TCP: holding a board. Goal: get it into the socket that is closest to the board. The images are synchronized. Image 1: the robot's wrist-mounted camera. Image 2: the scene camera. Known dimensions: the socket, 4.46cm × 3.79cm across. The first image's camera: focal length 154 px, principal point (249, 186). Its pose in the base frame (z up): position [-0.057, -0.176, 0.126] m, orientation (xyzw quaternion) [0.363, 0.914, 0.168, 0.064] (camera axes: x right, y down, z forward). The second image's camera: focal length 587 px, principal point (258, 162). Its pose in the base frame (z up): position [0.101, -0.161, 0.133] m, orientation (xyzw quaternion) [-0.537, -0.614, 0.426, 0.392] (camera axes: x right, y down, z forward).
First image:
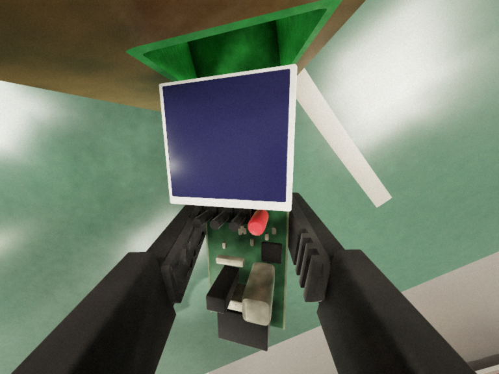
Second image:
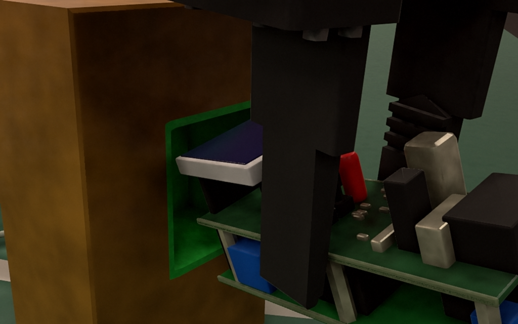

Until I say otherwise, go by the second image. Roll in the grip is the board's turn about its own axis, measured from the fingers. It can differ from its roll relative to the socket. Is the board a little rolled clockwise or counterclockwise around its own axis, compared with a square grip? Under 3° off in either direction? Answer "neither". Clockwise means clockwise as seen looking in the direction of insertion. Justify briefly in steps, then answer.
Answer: Across its leading end, its midline runs from (220, 132) to (259, 252)
Square in the fingers, that would run from (233, 128) to (248, 258)
So it's rolled about 14° counterclockwise
Final answer: counterclockwise
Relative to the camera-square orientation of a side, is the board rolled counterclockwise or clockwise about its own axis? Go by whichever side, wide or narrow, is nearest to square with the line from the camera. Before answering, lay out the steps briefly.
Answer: Across its leading end, its midline runs from (220, 132) to (259, 252)
Square to the camera, that would run from (253, 129) to (227, 261)
So it's rolled about 36° counterclockwise
Final answer: counterclockwise
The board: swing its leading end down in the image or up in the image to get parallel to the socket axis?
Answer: up
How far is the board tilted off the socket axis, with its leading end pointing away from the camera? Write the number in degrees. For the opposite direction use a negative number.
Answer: 15
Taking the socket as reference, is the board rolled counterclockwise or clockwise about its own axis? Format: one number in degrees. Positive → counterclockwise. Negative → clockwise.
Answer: 13
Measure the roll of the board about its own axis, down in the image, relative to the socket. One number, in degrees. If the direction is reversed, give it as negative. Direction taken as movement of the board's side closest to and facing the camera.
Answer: 13
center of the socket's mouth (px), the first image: (238, 71)
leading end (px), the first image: (243, 104)
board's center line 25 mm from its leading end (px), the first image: (244, 174)
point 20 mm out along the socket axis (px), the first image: (249, 133)
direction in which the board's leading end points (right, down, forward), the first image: [-0.01, -0.99, -0.16]
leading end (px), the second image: (241, 194)
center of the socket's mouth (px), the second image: (217, 185)
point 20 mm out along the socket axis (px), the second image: (267, 202)
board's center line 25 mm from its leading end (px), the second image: (298, 206)
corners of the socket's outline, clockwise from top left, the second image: (170, 129), (257, 105), (254, 230), (174, 272)
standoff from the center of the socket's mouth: 10.0 mm
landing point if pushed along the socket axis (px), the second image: (216, 186)
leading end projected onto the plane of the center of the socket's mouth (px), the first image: (237, 71)
